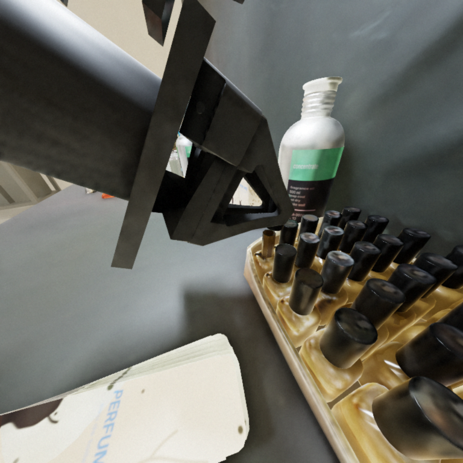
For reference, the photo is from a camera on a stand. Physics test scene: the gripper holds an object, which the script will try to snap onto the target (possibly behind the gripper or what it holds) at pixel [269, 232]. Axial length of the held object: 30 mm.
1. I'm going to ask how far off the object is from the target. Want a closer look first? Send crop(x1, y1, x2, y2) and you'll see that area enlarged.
crop(220, 180, 320, 280)
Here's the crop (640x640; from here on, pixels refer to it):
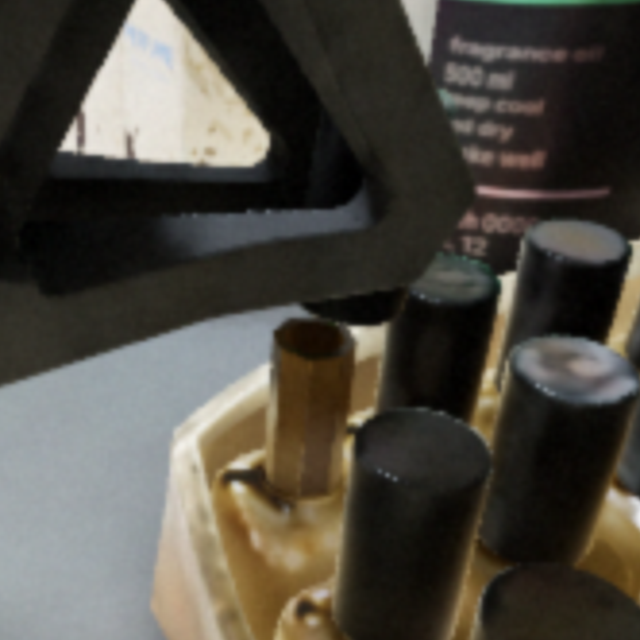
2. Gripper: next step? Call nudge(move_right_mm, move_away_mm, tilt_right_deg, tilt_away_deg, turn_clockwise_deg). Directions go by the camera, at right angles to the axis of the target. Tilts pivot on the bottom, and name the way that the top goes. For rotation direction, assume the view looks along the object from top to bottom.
nudge(-3.7, 0.2, -5, -2, 0)
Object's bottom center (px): [344, 300]
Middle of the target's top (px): [314, 337]
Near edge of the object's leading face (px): [342, 328]
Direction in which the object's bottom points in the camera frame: [-0.05, 0.85, 0.53]
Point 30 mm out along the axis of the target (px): [332, 138]
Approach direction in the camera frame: [0.06, 0.84, 0.53]
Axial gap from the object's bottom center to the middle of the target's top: 6.6 mm
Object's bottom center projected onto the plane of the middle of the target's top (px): [340, 340]
